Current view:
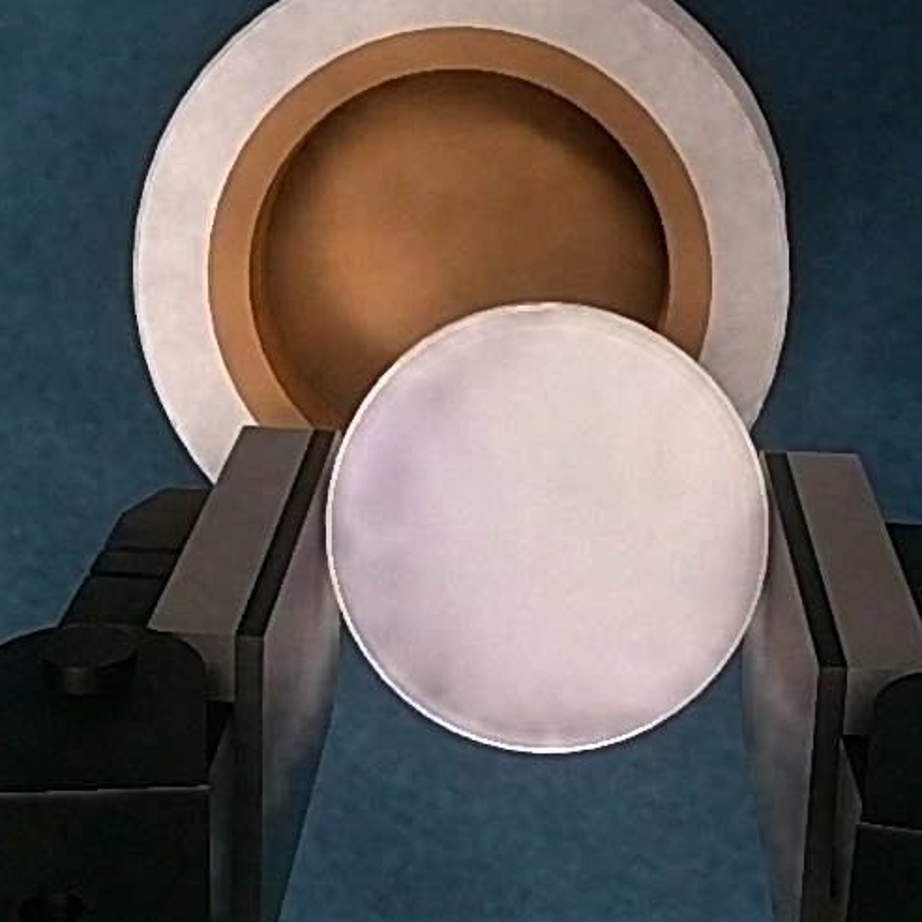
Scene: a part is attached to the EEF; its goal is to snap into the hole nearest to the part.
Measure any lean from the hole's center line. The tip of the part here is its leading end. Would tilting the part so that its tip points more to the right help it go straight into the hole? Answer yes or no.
yes
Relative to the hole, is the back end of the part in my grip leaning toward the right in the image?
Yes
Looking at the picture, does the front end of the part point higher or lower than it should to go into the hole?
lower
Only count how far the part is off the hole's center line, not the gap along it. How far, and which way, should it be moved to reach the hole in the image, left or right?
7.2 mm left
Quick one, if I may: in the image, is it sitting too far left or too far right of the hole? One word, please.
right
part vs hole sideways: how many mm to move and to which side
7.2 mm, left
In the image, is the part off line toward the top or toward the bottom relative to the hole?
Toward the bottom
